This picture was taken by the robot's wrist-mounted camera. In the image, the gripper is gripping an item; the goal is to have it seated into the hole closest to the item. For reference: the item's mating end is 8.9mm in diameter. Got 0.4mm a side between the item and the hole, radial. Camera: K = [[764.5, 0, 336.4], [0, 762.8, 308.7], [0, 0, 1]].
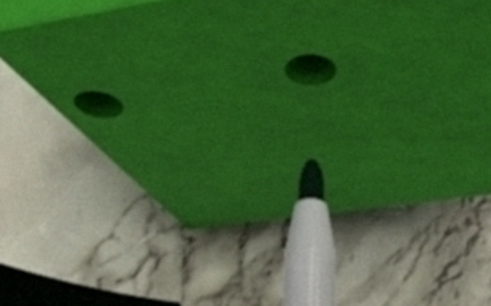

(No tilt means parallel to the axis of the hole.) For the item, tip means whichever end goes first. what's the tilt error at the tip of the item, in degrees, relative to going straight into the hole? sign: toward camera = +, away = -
+2°

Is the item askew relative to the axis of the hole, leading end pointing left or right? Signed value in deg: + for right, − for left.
1

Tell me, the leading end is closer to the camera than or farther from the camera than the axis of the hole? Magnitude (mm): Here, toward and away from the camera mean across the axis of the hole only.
Closer, 4.0 mm

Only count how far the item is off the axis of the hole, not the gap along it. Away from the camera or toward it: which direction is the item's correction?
Away from the camera.

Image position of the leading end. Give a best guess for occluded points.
(312, 158)

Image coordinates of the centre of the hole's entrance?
(310, 70)

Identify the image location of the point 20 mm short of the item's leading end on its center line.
(309, 267)

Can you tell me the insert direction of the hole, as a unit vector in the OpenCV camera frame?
[0.00, -0.95, 0.31]

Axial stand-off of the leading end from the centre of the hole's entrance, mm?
20.8 mm

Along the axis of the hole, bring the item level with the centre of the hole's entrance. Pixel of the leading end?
(312, 57)

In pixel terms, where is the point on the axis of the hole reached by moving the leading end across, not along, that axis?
(310, 169)

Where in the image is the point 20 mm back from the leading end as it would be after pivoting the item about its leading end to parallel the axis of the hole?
(311, 265)
